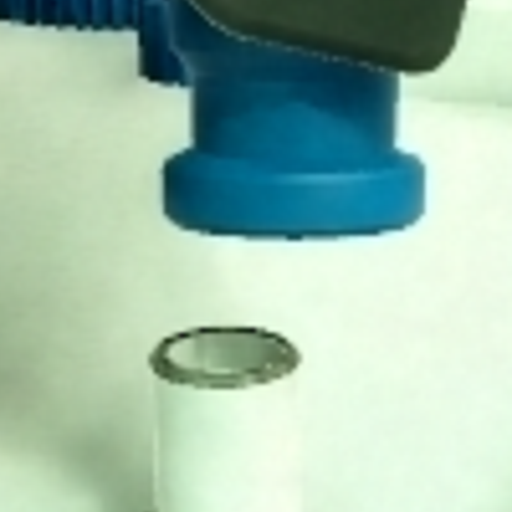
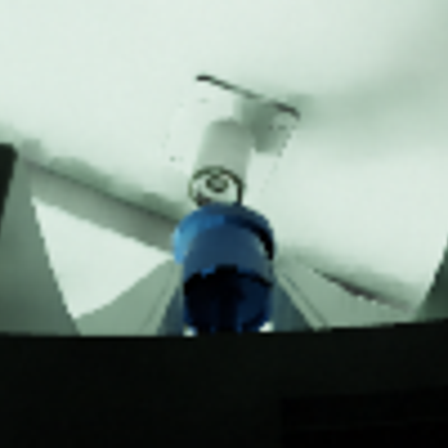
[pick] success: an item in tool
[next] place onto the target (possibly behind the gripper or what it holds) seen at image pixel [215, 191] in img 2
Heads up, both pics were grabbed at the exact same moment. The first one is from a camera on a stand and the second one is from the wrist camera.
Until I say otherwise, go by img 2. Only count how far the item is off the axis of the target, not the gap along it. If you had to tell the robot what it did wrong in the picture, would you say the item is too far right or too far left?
I'd say it's too far right.
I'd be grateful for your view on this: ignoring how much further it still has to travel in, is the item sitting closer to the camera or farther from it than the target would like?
farther
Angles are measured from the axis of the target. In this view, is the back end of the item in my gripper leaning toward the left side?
No
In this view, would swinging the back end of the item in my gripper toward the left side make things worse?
No
